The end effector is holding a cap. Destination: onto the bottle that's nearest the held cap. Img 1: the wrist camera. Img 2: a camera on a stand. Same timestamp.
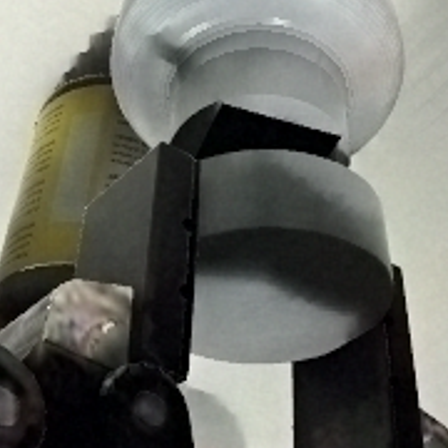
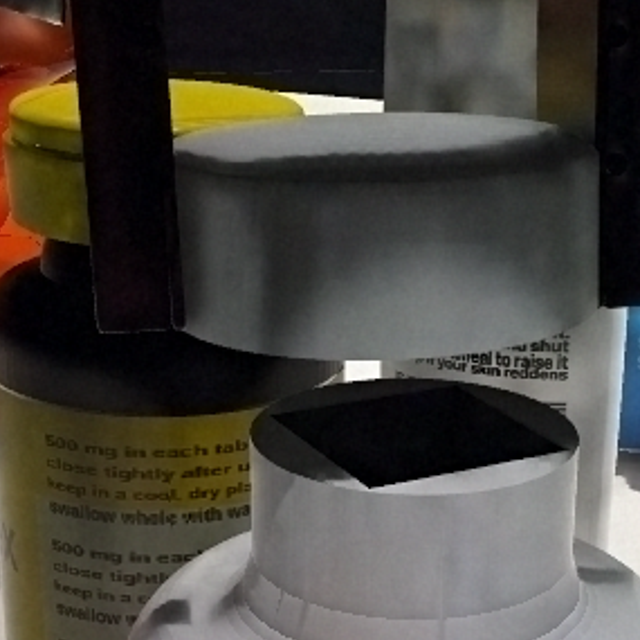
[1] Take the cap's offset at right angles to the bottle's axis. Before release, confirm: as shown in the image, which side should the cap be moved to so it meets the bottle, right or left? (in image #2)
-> Right
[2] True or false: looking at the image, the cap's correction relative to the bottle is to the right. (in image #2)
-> True
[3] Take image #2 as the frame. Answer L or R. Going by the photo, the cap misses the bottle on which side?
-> L
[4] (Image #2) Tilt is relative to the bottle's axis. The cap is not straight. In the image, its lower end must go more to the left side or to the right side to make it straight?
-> left
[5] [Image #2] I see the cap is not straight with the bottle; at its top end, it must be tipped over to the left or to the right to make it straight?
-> It must be tipped to the right.
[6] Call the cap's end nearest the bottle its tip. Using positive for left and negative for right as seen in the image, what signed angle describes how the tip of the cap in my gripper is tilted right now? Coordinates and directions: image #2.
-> -3°
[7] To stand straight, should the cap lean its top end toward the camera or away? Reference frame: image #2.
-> toward
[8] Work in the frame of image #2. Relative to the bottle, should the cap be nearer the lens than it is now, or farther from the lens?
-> Nearer
